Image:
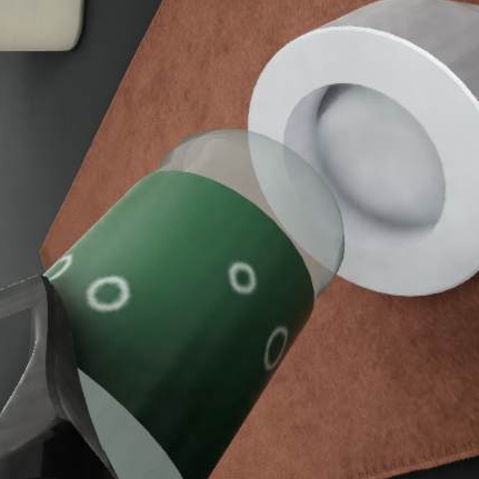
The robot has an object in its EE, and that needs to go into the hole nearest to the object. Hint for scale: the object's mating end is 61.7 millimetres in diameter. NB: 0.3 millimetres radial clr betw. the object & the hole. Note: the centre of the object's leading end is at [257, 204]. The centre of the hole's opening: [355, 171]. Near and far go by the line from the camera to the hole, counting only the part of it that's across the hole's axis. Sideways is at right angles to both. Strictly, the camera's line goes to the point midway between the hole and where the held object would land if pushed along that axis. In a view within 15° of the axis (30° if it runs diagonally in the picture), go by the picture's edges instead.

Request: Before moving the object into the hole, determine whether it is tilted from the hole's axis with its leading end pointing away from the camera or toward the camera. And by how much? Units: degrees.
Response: Away, 1 degree
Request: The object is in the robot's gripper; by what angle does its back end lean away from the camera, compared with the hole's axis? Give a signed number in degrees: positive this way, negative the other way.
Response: -1
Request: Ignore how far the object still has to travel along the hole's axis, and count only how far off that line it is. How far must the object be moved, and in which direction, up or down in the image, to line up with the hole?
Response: 8.9 mm down
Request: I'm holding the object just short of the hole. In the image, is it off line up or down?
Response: up
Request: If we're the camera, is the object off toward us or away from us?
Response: away from us
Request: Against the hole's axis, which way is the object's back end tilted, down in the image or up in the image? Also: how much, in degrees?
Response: Down, 14 degrees
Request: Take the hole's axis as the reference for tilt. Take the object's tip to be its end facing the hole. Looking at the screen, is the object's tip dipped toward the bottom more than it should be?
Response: No
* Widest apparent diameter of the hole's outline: 186 px
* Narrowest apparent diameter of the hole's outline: 142 px
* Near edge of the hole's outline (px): [424, 127]
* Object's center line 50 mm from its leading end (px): [166, 316]
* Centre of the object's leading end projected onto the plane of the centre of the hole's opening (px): [336, 152]
